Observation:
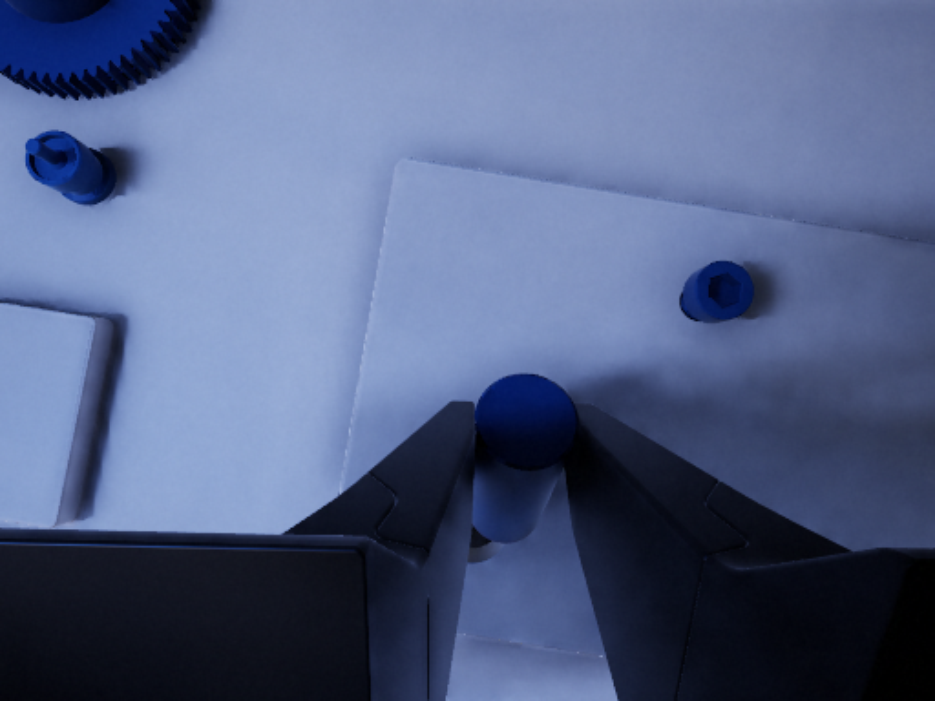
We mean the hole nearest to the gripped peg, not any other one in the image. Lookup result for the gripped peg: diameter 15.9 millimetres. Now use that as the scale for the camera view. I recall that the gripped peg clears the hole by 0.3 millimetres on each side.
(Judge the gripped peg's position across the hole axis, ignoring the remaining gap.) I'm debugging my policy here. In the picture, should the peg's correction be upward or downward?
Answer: Downward
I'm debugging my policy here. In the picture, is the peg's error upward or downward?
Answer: Upward
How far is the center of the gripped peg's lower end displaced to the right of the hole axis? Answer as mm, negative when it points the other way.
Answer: 6.8
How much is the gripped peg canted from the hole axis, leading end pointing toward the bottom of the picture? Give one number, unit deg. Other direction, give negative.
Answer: 25
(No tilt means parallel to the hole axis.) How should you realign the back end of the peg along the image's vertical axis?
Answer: Tilt it down
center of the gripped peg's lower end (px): (504, 506)
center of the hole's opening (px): (472, 524)
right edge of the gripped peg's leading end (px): (540, 506)
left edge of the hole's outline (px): (434, 525)
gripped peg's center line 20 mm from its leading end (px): (511, 478)
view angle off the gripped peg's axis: 16°
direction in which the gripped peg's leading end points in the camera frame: [-0.02, 0.48, 0.88]
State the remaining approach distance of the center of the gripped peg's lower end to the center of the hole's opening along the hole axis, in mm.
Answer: Hard to tell from nearly end-on: probably 0 to 14 mm. A side view would help.
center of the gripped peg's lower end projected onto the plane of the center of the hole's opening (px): (502, 501)
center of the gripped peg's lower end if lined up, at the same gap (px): (472, 530)
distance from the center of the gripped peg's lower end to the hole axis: 8.5 mm
